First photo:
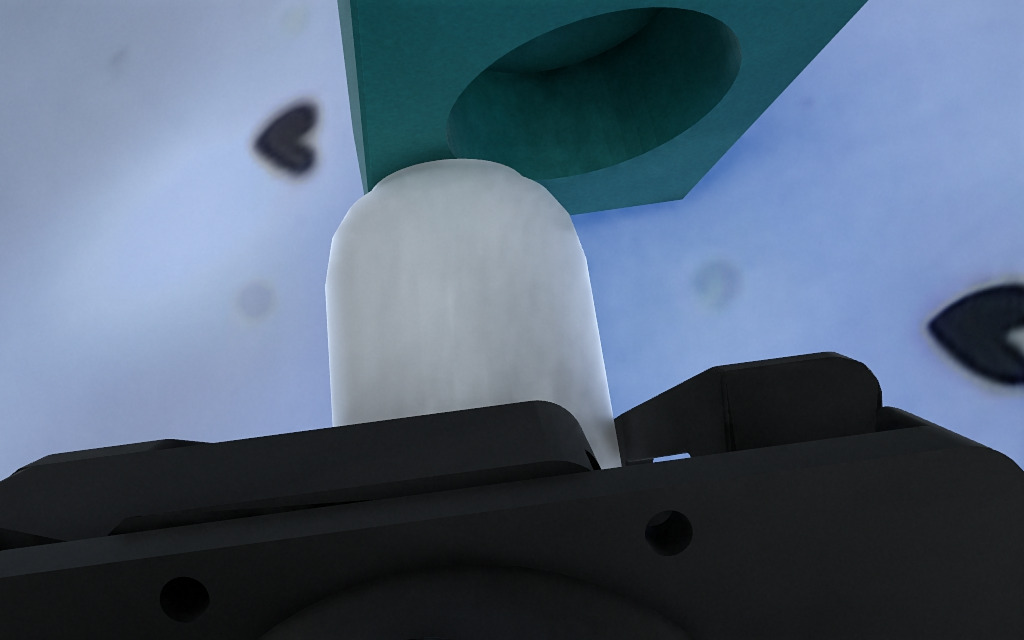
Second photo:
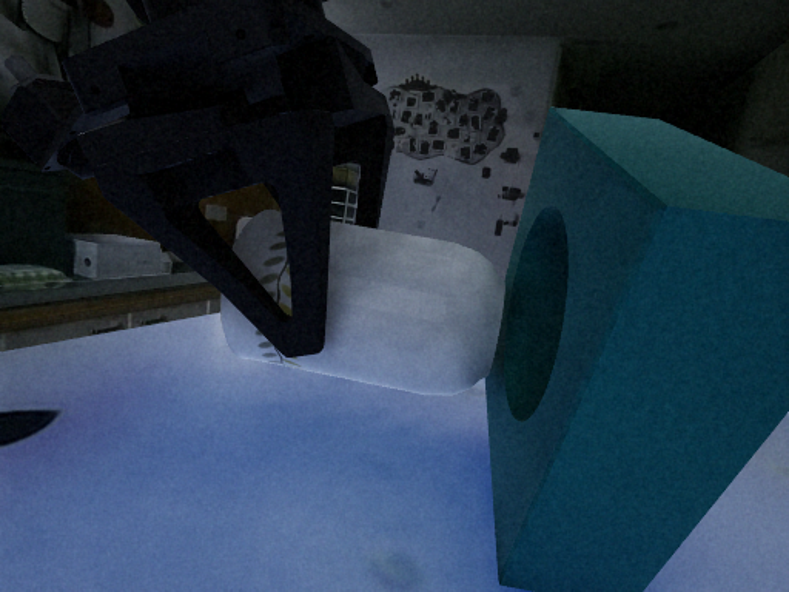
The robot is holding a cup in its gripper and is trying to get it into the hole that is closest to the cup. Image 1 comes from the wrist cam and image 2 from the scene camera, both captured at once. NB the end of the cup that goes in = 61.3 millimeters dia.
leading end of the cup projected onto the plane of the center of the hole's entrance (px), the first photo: (446, 185)

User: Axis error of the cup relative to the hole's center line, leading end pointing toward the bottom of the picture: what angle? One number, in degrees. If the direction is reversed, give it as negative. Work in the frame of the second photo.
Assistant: 2

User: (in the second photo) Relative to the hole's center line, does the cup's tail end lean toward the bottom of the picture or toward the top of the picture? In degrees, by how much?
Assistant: up, 2°
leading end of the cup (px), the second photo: (494, 328)
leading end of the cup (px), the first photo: (448, 195)
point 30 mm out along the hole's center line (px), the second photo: (430, 298)
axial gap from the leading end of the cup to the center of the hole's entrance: 2.6 mm
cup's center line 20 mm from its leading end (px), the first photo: (457, 273)

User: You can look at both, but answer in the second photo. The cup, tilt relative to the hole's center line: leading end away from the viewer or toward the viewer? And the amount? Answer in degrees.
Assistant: toward, 4°
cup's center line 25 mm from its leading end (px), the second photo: (432, 316)
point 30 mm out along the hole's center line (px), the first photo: (626, 239)
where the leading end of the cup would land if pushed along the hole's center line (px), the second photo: (501, 329)
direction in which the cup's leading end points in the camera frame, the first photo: [-0.13, -0.97, 0.23]
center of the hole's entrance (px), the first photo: (591, 110)

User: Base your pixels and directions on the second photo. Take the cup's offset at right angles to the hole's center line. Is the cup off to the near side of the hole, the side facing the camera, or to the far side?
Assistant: far

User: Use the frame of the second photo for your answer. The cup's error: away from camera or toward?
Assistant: Away from the camera.
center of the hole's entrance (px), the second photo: (529, 312)

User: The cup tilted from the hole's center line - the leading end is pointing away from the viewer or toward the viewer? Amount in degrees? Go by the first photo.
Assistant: away, 1°
